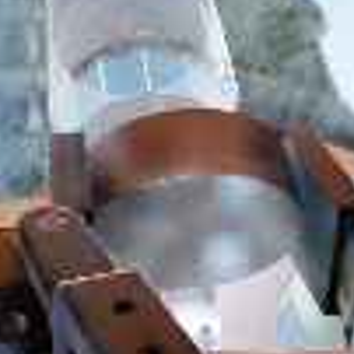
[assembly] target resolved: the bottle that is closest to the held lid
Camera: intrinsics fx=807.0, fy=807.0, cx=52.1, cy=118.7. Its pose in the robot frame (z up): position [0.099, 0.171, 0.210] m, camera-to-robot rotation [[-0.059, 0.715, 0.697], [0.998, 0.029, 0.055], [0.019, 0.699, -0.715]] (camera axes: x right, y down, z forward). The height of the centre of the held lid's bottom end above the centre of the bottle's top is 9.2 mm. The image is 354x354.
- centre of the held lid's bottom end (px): (181, 173)
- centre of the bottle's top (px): (148, 151)
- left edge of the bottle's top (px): (64, 164)
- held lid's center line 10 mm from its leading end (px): (187, 215)
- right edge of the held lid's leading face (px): (289, 159)
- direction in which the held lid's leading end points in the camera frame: [-0.02, -0.78, 0.63]
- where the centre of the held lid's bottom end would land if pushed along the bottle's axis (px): (175, 140)

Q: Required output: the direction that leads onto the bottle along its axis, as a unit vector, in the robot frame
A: [0.00, 0.00, -1.00]

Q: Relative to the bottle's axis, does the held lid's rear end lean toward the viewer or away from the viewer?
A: away

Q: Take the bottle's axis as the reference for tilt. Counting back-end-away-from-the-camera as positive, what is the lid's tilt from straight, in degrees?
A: 7 degrees

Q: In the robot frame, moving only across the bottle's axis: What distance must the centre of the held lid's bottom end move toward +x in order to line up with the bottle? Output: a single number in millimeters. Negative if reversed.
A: +3.4

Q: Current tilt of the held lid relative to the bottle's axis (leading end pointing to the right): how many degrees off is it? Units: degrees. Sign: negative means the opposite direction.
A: +1

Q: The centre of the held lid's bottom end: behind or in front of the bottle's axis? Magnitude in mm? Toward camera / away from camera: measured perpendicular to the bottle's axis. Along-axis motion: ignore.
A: in front, 2.0 mm

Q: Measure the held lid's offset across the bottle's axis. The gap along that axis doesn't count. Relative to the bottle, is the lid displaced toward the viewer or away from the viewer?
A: Toward the viewer
